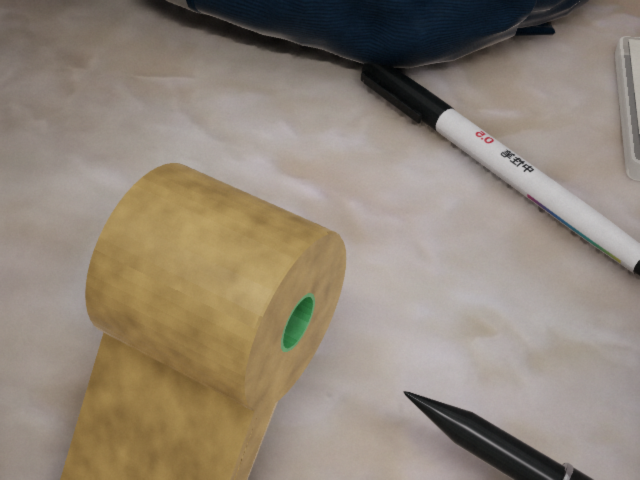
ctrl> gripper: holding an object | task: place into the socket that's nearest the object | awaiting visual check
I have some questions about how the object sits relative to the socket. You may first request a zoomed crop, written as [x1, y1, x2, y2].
[260, 160, 580, 480]
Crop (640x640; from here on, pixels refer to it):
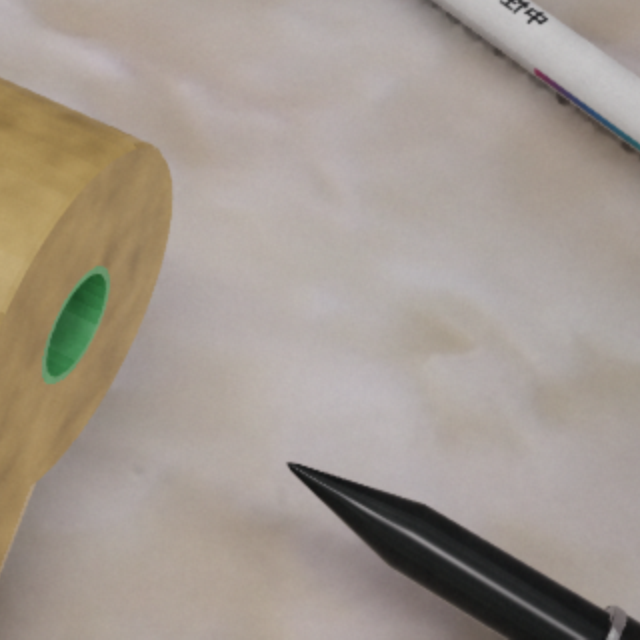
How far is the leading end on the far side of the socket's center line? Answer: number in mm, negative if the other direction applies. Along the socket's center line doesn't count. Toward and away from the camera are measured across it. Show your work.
Leading end at (286, 463), socket at (76, 325)
Gap along the axis ≈ 28.1 mm
Pushed straight in, it lands at (80, 362)
Its miss has a component of 20.0 px further from the camera
Scale that way ≈ 2.73 px/mm
Offset = 20.0 / 2.73 = 7.3 mm
So: +7.3
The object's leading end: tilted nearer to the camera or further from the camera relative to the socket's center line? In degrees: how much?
15 degrees nearer
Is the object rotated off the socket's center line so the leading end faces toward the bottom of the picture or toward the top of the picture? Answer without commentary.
up
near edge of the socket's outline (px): (59, 316)
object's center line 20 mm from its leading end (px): (436, 553)
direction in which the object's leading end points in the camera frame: [-0.86, -0.51, 0.10]
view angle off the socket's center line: 71 degrees
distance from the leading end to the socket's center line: 8.2 mm
